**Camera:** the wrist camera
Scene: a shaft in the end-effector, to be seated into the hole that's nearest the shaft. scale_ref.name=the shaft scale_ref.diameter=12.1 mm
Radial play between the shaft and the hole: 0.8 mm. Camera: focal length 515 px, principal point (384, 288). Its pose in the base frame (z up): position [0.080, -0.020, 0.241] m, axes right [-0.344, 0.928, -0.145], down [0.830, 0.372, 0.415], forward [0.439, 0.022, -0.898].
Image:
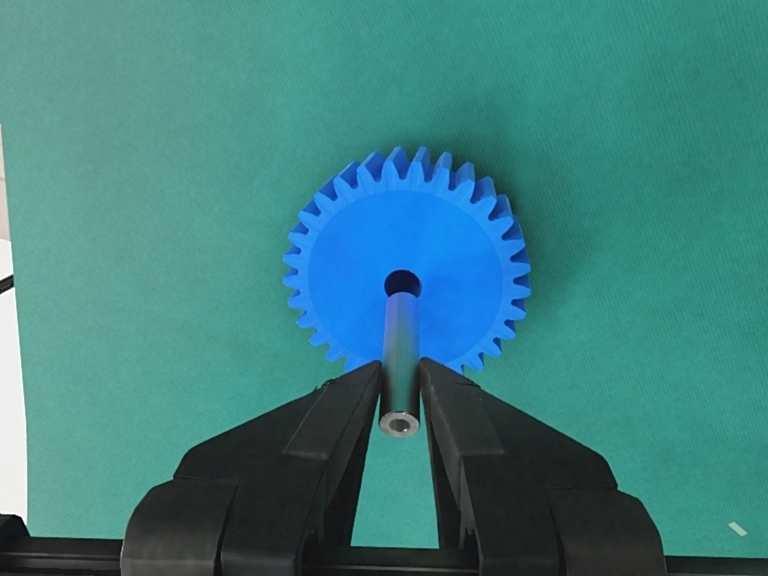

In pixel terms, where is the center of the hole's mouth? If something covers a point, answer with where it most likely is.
(402, 286)
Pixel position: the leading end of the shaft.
(402, 304)
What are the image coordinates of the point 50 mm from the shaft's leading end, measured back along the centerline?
(399, 415)
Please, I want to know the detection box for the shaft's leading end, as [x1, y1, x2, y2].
[386, 291, 419, 316]
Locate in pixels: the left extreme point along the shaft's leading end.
(386, 301)
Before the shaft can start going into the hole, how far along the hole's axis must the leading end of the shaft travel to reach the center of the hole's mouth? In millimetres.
14 mm
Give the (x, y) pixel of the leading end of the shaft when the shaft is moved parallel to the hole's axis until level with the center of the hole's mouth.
(407, 288)
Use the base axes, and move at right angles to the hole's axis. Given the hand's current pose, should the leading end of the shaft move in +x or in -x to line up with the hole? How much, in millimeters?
0 mm
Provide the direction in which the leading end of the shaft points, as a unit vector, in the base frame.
[-0.19, -0.17, -0.97]
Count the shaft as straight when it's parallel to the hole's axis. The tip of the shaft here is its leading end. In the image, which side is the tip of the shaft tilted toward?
Left
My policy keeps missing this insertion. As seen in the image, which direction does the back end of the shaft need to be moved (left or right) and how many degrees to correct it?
Left, 8 degrees
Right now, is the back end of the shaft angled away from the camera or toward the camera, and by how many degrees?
Away from the camera, 13 degrees
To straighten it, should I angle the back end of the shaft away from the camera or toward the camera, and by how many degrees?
Toward the camera, 13 degrees
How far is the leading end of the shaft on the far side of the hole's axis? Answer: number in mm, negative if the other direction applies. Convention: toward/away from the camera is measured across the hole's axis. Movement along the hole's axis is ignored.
0
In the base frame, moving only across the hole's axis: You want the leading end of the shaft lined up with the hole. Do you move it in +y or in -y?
-y
